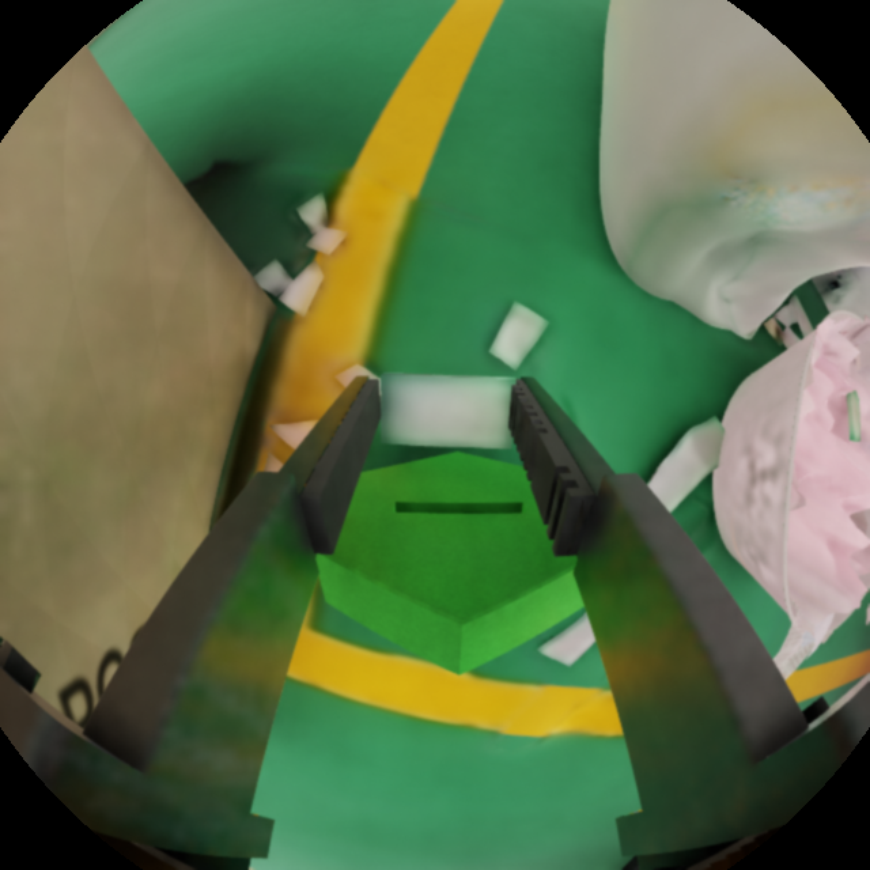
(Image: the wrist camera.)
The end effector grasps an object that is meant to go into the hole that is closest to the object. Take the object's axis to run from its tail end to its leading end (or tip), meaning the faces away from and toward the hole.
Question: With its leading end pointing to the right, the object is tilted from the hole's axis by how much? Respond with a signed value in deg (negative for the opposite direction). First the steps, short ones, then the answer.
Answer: Leading end at [445, 446]
20 mm back along its center line: [444, 377]
If it were straight, that would be at [445, 377]
The difference has a component of 0.1 px to the left
At about 3.72 px/mm, that's 0.1 / 3.72 = 0.0 mm
Its tail end leans asin(0.0 / 20) = 0° that way
=> 0
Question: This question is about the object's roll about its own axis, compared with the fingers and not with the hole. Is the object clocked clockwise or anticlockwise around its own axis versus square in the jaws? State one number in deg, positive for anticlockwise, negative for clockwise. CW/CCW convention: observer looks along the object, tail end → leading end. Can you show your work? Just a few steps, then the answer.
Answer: Across its leading end, its midline runs from [382, 441] to [511, 450]
Square in the fingers, that would run from [379, 446] to [510, 445]
So it's rolled about 11° clockwise
=> -11
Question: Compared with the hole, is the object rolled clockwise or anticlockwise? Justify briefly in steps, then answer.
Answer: Across its leading end, its midline runs from [382, 441] to [511, 450]
Matched to the hole, that would run from [379, 445] to [510, 446]
So it's rolled about 10° clockwise
=> clockwise
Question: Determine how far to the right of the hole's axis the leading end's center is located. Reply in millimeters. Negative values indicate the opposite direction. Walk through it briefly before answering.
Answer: Leading end at [445, 446], hole at [459, 508]
Gap along the axis ≈ 20.9 mm
Pushed straight in, it lands at [444, 508]
Its miss has a component of 14.5 px to the left
Scale that way ≈ 3.22 px/mm
Offset = 14.5 / 3.22 = 4.5 mm
=> -4.5
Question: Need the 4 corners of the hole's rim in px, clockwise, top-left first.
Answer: [395, 501], [522, 502], [526, 513], [392, 512]
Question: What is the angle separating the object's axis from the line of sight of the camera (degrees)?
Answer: 67°
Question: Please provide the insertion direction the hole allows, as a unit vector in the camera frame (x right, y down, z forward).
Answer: [0.01, 0.94, 0.35]
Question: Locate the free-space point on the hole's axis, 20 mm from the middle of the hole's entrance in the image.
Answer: [460, 448]
